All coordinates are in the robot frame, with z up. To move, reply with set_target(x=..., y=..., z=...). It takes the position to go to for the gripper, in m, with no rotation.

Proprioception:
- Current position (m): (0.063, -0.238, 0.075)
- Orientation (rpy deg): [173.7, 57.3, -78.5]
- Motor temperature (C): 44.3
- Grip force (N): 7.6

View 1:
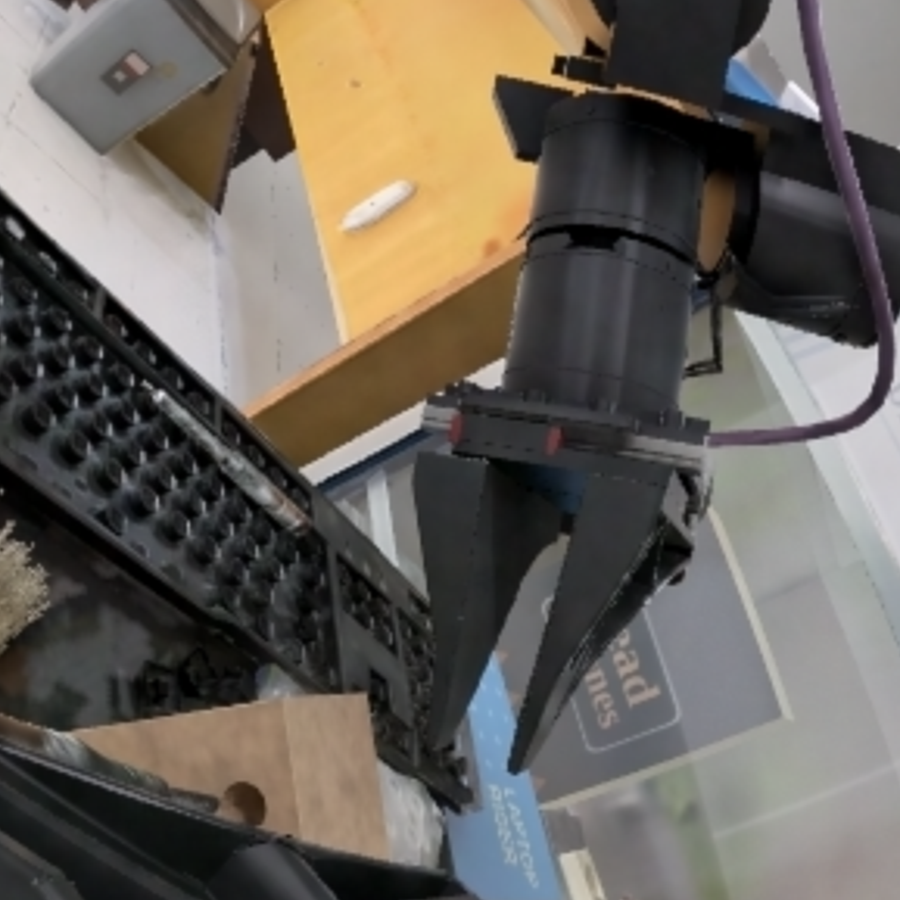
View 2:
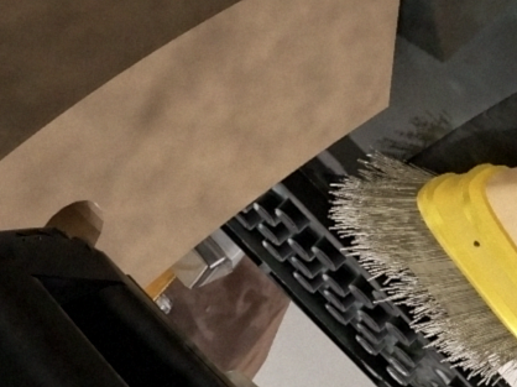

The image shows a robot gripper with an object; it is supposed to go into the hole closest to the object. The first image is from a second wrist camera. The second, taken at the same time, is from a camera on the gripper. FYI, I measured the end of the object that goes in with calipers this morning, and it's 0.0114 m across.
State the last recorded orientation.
[173.7, 57.3, -78.5]
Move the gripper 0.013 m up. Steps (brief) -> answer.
Now at (0.063, -0.238, 0.075)
Move by (0.000, 0.000, 0.013)
x: 0.063 + 0.000 = 0.063
y: -0.238 + 0.000 = -0.238
z: 0.075 + 0.013 = 0.088
Answer: set_target(x=0.063, y=-0.238, z=0.088)
